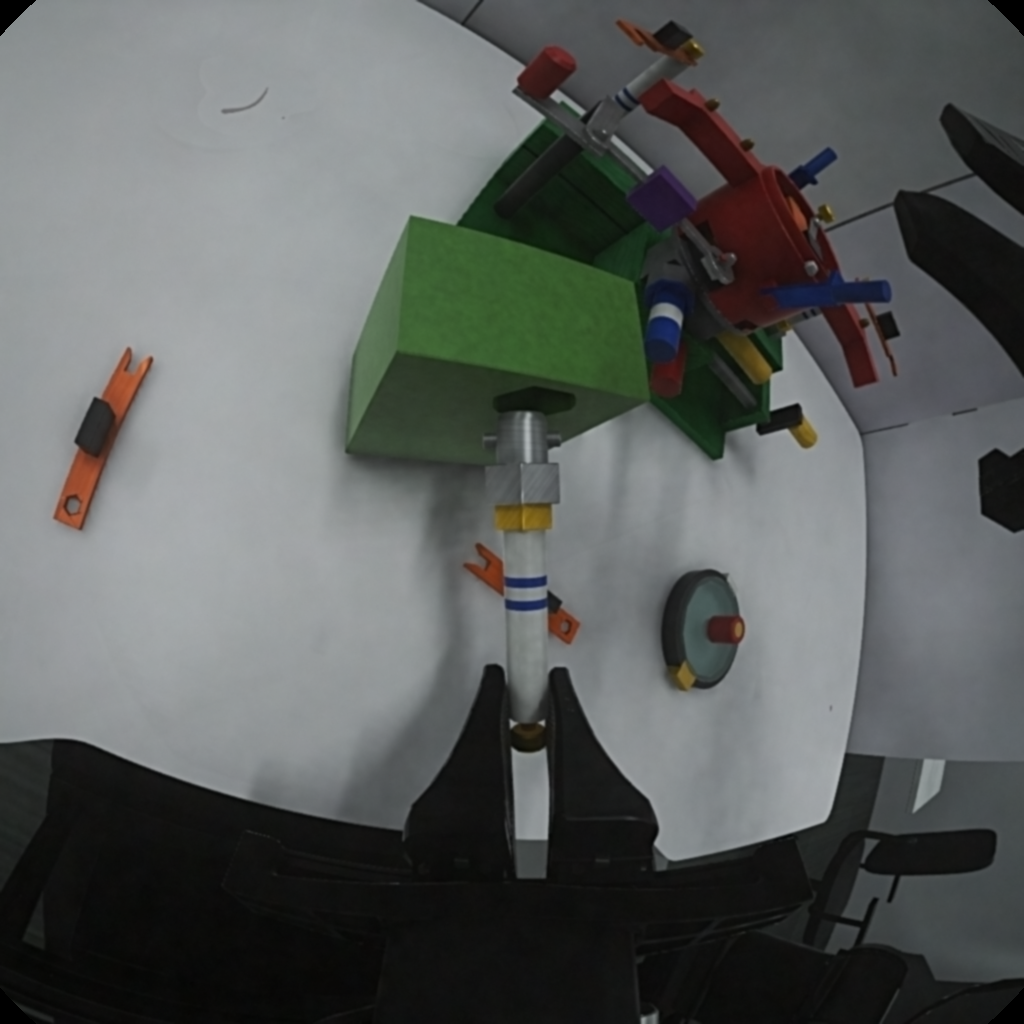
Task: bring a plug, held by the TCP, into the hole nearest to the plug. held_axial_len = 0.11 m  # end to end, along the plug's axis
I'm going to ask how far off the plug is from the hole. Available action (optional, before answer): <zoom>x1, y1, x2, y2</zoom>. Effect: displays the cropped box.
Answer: <zoom>230, 350, 700, 820</zoom>
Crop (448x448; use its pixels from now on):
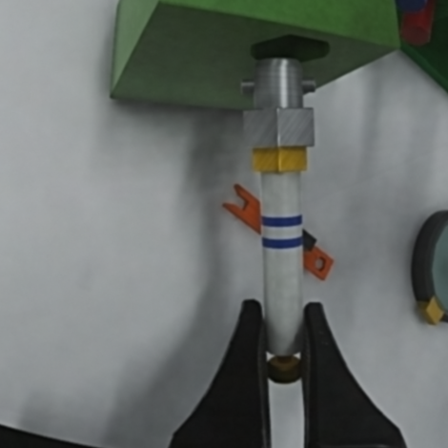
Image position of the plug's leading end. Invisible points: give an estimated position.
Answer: (277, 61)
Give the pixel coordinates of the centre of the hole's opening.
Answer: (290, 50)
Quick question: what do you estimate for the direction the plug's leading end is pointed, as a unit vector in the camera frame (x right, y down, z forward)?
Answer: [-0.03, -1.00, -0.02]
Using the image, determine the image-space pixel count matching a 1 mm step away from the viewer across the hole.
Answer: 1.1
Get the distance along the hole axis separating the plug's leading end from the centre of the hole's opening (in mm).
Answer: 3.0
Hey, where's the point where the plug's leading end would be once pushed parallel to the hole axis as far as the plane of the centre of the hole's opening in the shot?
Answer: (277, 53)
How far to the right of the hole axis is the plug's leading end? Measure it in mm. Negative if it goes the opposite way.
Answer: -4.2
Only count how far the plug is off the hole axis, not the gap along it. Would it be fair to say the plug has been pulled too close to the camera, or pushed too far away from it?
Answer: pushed
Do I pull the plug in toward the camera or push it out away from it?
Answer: Pull it in toward the camera, 1.7 mm.
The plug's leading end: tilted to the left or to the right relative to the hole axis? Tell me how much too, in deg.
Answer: 0°
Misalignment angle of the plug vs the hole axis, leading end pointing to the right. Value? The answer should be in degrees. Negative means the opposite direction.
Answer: 0
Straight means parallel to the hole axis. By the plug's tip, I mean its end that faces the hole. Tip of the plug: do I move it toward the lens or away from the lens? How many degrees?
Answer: Away from the lens, 10°
